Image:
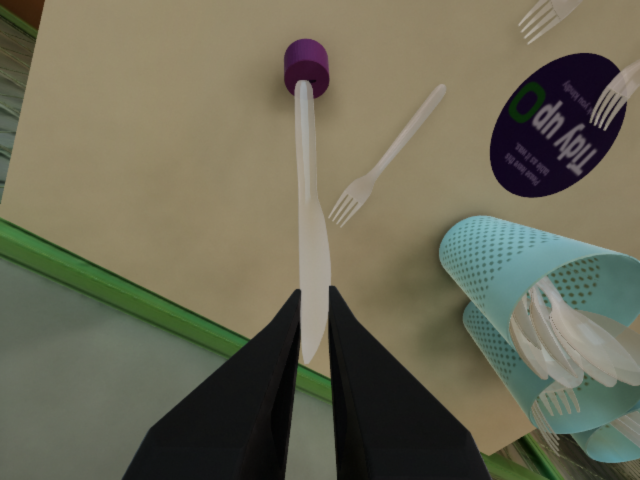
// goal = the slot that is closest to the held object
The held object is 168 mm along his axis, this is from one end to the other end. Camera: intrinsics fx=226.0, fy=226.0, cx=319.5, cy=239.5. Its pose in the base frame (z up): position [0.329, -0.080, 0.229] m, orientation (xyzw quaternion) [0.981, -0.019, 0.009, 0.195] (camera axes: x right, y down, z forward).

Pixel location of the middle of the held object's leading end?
(303, 80)
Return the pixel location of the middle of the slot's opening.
(307, 81)
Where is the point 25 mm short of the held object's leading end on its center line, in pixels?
(304, 109)
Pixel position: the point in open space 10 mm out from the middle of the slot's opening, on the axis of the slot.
(307, 94)
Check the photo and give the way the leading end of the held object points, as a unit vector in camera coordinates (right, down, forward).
[-0.06, -0.95, 0.30]
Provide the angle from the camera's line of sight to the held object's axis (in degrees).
37
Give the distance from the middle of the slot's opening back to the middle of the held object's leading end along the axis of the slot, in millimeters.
4.7
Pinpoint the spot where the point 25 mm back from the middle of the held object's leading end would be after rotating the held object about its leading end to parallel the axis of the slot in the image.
(304, 113)
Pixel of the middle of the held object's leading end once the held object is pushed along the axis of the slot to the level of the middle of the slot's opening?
(302, 74)
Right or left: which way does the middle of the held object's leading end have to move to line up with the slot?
right
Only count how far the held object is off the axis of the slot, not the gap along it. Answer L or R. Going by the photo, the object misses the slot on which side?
L
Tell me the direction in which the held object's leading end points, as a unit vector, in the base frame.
[-0.02, 0.77, -0.64]
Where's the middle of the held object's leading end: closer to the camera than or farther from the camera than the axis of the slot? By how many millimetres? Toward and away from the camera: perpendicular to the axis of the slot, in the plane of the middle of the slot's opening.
5.8 mm closer
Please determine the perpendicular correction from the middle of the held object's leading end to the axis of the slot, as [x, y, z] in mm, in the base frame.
[2.4, -3.2, -4.9]
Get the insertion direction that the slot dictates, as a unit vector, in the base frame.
[-0.01, 0.83, -0.55]
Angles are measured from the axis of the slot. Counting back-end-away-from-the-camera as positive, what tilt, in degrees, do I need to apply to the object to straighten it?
6 degrees
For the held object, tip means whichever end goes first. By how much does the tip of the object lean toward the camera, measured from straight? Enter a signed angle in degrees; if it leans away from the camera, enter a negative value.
-6°
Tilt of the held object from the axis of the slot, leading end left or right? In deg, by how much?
1° left
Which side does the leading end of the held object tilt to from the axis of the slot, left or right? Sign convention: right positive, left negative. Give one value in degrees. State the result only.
-1
